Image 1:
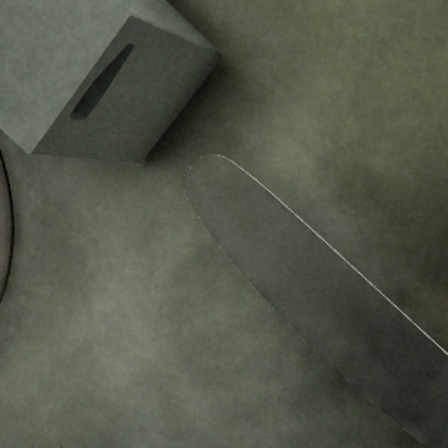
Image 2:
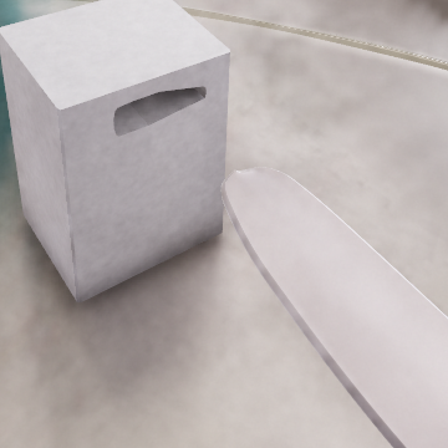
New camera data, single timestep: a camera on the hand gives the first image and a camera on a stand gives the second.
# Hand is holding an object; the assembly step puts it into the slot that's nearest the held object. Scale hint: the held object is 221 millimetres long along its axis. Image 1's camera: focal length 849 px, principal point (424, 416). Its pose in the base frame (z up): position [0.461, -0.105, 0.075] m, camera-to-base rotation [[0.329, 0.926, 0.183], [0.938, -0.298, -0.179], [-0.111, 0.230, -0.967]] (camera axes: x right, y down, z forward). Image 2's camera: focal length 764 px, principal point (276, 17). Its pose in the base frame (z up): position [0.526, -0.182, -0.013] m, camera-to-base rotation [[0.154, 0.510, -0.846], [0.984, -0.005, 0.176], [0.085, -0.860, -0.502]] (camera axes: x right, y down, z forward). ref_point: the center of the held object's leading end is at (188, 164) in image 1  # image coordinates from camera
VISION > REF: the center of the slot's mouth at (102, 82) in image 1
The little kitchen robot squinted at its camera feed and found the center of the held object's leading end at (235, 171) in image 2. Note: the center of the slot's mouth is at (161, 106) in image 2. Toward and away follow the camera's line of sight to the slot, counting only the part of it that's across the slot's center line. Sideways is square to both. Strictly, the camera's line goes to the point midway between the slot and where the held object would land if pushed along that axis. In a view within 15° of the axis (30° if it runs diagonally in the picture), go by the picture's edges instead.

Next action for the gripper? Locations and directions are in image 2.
It's lined up and straight, so guide it straight in.
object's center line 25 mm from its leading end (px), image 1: (279, 248)
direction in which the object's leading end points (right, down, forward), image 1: [-0.74, -0.67, -0.06]
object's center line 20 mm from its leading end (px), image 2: (312, 247)
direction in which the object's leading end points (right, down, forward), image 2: [-0.61, -0.43, 0.67]
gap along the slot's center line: 24 mm
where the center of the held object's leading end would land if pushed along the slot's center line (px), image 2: (163, 95)
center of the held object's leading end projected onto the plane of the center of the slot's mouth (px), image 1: (98, 79)
